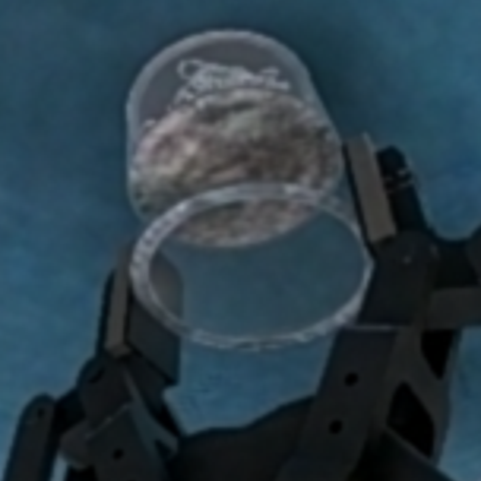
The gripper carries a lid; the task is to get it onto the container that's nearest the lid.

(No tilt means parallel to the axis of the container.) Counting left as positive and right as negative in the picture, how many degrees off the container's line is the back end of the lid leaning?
6°
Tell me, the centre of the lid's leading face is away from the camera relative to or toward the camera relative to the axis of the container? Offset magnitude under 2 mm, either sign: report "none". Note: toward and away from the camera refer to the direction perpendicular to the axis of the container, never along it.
Away
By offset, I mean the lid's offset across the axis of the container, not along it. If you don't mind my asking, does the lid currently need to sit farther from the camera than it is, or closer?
closer
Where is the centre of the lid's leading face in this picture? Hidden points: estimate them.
(256, 259)
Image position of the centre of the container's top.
(236, 175)
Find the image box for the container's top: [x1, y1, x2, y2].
[127, 86, 342, 248]
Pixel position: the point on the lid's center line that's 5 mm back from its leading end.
(257, 274)
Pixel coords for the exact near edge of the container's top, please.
(216, 89)
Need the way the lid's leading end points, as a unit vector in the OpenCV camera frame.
[0.00, -0.76, 0.65]
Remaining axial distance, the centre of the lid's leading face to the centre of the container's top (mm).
27 mm
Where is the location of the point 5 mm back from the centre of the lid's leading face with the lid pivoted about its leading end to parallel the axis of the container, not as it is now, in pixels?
(259, 274)
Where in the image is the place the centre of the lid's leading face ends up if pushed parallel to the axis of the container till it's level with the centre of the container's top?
(239, 182)
